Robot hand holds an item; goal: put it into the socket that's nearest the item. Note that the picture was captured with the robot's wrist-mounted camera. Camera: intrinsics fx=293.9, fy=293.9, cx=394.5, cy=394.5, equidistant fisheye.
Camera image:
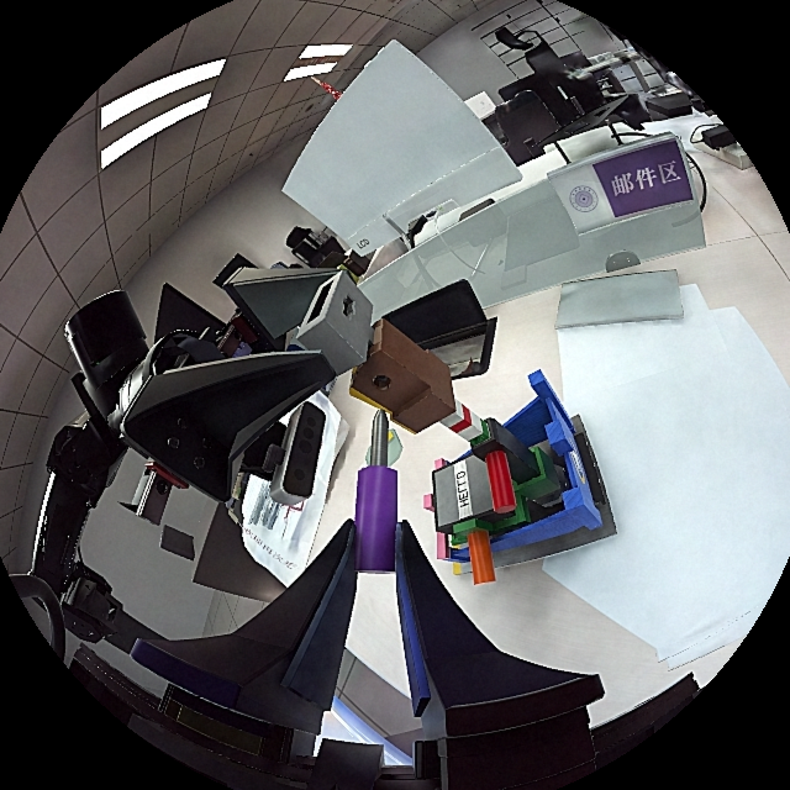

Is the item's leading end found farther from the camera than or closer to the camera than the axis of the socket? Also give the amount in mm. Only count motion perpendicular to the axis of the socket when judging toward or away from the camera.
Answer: farther, 6.7 mm

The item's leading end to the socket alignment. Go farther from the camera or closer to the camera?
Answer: closer

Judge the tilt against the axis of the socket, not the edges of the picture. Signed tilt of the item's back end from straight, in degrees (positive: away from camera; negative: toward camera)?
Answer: +4°

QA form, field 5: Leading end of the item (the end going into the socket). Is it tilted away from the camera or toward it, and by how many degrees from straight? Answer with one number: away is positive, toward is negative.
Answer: -4°

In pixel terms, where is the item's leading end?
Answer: [381, 410]

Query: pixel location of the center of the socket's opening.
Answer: [381, 382]

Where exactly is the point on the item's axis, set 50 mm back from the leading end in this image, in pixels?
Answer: [376, 523]

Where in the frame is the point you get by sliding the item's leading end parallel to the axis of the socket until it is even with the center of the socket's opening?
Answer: [382, 392]

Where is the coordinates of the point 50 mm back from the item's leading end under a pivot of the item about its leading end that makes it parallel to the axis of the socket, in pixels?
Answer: [376, 521]
